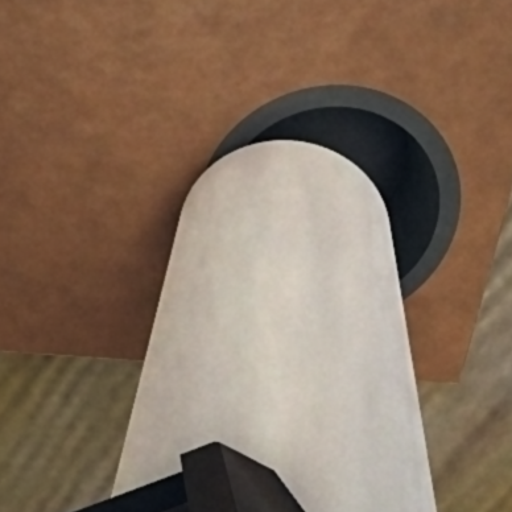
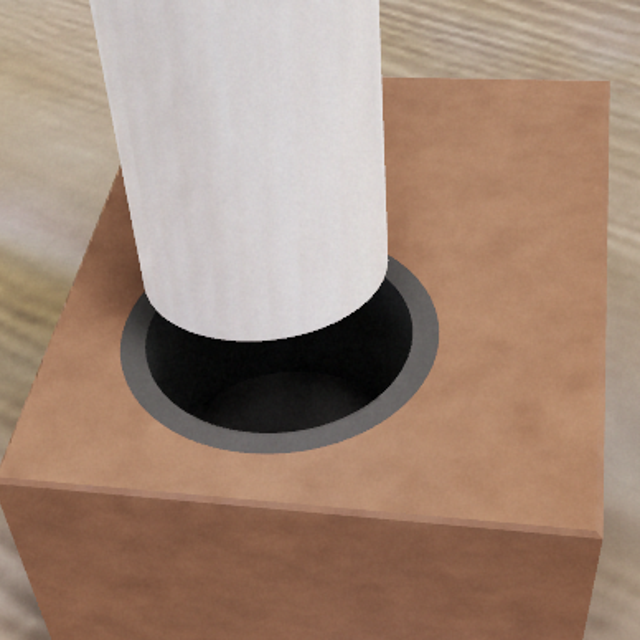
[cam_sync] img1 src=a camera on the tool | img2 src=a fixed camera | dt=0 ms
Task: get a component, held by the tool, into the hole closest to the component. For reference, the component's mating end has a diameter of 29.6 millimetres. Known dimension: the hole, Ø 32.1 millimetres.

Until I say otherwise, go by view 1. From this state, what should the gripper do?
Tilt the component's back end 7 degrees right, pivoting on its leading end. Shift the component 0.0071 m right. Then push it straight in.
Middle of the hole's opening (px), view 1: (329, 212)
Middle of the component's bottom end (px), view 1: (284, 237)
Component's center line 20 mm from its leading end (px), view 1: (281, 314)
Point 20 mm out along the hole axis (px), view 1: (351, 281)
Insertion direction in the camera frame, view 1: [-0.07, -0.46, 0.89]
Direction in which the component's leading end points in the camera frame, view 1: [0.04, -0.47, 0.88]
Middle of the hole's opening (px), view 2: (277, 333)
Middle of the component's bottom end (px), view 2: (264, 267)
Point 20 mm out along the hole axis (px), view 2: (264, 199)
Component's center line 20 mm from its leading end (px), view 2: (248, 116)
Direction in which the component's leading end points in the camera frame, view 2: [0.12, 0.73, 0.68]
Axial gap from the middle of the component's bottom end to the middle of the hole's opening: 0.0044 m
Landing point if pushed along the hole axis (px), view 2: (267, 294)
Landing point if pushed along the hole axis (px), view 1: (281, 223)
